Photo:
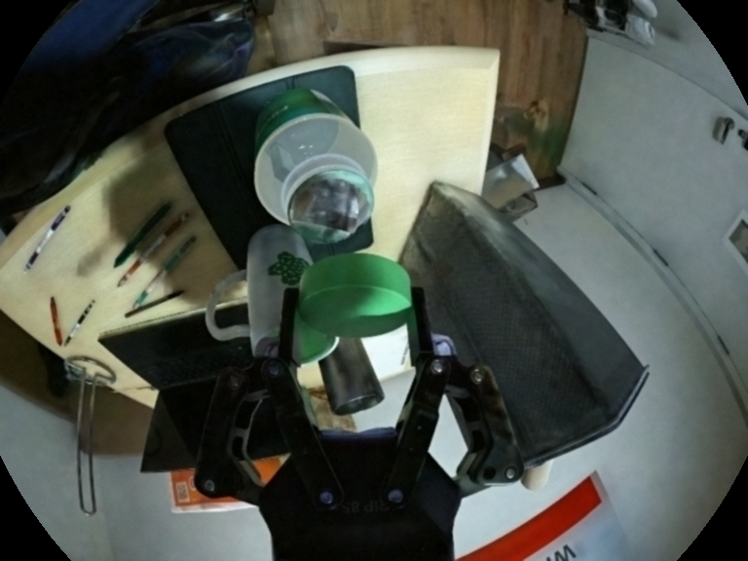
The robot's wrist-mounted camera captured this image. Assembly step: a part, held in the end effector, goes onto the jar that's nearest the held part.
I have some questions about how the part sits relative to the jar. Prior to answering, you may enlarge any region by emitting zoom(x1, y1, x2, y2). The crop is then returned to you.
zoom(230, 120, 460, 350)
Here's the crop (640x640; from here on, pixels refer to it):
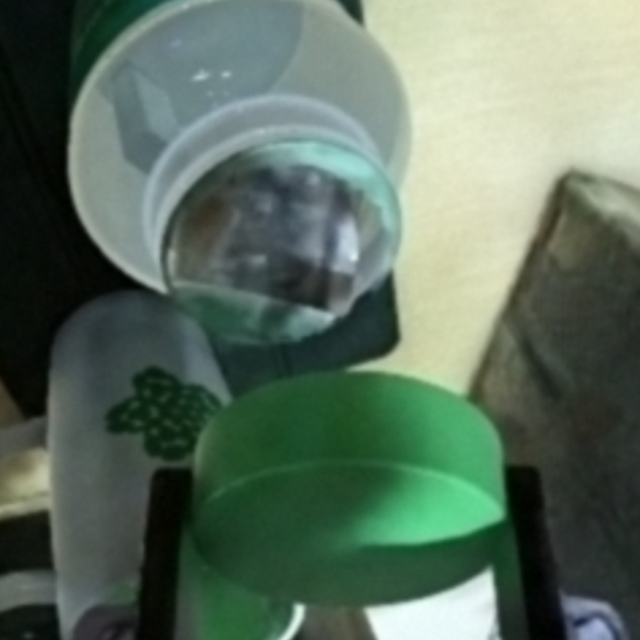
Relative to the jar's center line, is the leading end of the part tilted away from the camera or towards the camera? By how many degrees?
Towards, 2 degrees
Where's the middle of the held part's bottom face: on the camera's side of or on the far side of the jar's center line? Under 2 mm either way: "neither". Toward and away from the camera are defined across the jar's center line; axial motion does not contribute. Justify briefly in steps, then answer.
Leading end at (348, 466), jar at (285, 252)
Gap along the axis ≈ 29.7 mm
Pushed straight on, it lands at (308, 366)
Its miss has a component of 114.2 px away from the camera
Scale that way ≈ 3.61 px/mm
Offset = 114.2 / 3.61 = 31.6 mm
So: Far side
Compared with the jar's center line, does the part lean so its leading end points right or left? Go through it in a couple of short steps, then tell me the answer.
Leading end at (348, 466)
10 mm back along its center line: (349, 510)
If it were straight, that would be at (364, 505)
The difference has a component of 16.3 px left
At about 5.25 px/mm, that's 16.3 / 5.25 = 3.1 mm
Its back end leans asin(3.1 / 10) = 18° that way, so its leading end points right
So: Right
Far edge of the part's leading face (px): (381, 534)
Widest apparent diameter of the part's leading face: 305 px
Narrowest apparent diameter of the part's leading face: 167 px
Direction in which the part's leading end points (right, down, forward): [-0.04, -0.83, 0.55]
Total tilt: 18 degrees
